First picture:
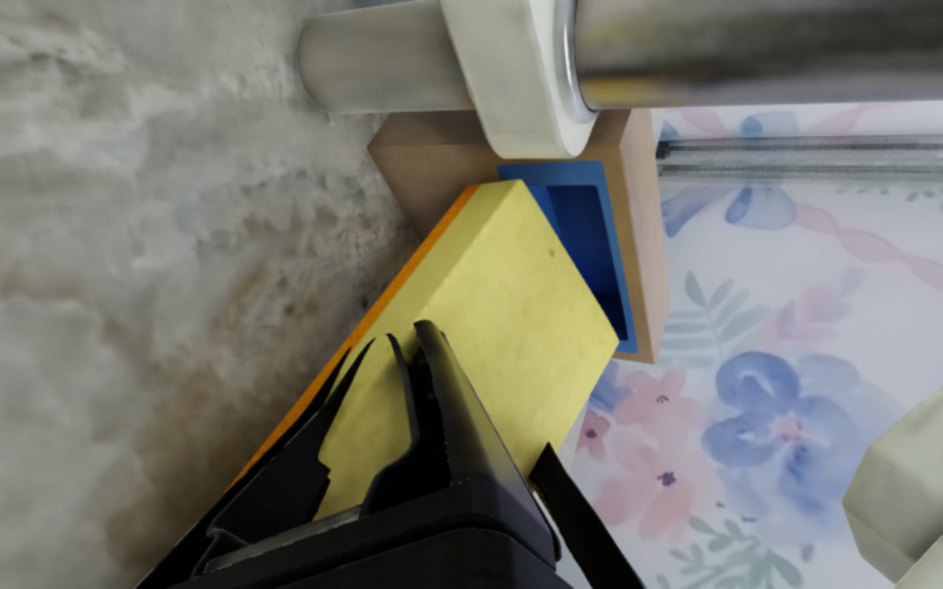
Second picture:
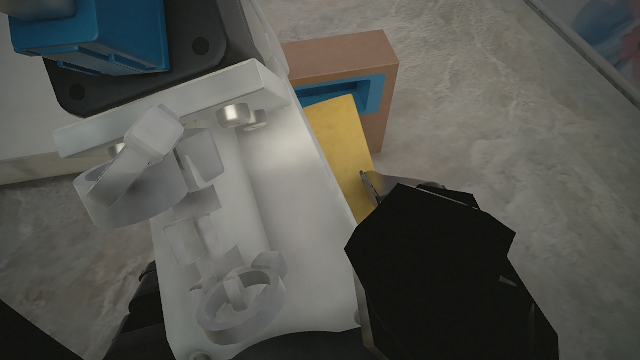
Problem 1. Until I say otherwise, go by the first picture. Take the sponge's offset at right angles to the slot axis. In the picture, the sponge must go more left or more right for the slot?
More right
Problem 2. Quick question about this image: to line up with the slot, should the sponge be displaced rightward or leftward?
It should be displaced rightward.
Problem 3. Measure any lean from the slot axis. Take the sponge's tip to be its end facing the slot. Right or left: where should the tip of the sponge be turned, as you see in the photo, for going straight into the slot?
left
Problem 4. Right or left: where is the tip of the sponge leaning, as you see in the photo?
right
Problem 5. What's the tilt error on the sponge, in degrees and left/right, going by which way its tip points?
11° right
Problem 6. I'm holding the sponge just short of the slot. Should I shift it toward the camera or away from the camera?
I should shift it away from the camera.
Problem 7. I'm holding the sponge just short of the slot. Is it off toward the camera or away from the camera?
It's off toward the camera.
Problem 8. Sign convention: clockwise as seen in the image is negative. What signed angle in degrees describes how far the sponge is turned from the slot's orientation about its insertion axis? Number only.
14
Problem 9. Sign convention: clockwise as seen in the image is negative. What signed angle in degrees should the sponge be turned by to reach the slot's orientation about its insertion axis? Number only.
-14
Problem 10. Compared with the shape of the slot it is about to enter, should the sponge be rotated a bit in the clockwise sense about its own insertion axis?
Yes
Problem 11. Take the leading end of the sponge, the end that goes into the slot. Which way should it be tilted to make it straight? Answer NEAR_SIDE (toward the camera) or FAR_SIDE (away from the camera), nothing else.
FAR_SIDE
